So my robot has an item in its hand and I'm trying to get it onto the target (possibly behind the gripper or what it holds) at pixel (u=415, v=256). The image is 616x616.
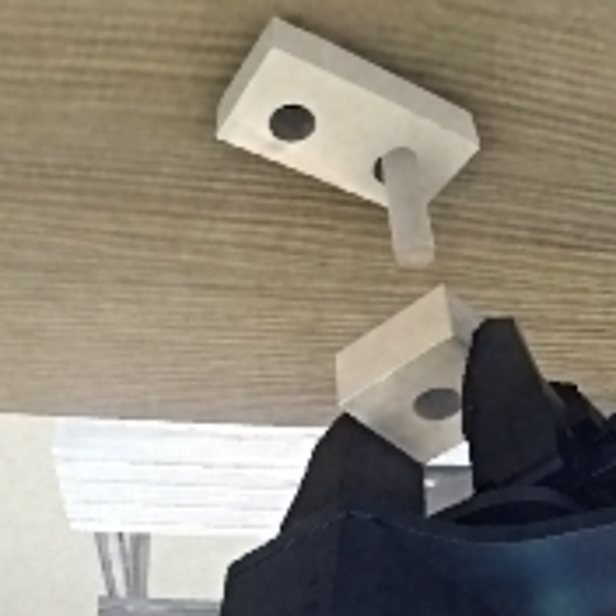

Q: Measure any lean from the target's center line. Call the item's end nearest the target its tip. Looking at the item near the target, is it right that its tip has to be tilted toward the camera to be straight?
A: Yes
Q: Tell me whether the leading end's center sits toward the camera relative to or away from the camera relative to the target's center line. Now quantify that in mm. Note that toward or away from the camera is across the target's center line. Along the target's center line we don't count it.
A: away, 9.4 mm
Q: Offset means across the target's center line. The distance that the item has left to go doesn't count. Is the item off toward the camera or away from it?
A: away
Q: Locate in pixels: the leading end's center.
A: (428, 353)
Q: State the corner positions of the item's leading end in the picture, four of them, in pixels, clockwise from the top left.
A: (332, 354), (443, 280), (521, 351), (416, 415)
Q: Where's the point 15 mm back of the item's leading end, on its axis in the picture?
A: (437, 405)
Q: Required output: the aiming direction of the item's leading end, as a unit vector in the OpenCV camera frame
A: [-0.08, -0.72, 0.69]
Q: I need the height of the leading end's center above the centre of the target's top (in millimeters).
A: 20.5 mm
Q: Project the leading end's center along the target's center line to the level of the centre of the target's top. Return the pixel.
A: (417, 283)
